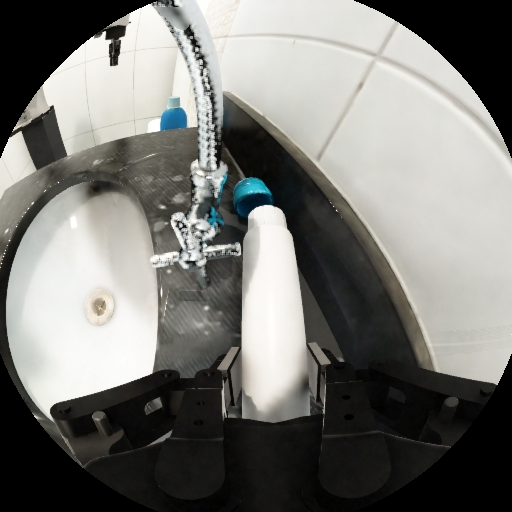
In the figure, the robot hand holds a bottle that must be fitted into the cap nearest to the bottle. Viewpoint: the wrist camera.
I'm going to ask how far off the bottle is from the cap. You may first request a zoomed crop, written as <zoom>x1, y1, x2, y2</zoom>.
<zoom>150, 160, 370, 380</zoom>
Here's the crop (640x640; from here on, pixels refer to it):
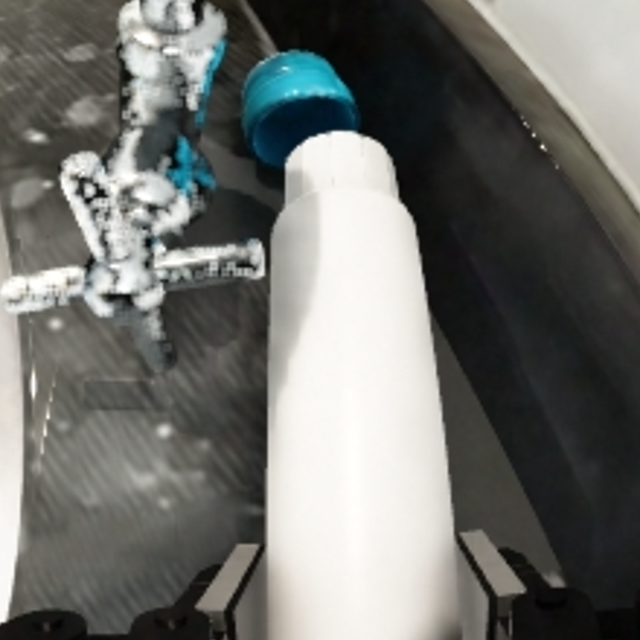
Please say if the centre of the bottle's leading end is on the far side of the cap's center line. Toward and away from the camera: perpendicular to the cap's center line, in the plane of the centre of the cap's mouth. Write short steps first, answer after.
Leading end at (338,171), cap at (305,134)
Gap along the axis ≈ 21.0 mm
Pushed straight in, it lands at (321,123)
Its miss has a component of 5.6 px to the near side
Scale that way ≈ 1.96 px/mm
Offset = 5.6 / 1.96 = 2.9 mm
Answer: No
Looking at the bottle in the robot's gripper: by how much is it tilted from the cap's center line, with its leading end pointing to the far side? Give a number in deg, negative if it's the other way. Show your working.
If it were straight, the bottle would be seen about 54° from end-on
It's seen about 46° from end-on
Its tail end leans 54 - 46 = 8° to the near side, so its leading end points to the far side
Answer: 8
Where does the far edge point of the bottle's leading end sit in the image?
(348,205)
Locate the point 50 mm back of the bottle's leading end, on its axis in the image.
(348,313)
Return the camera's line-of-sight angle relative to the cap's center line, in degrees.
49°
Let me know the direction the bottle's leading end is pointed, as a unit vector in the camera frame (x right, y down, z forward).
[-0.02, -0.84, 0.55]
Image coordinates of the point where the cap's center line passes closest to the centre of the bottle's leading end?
(320,183)
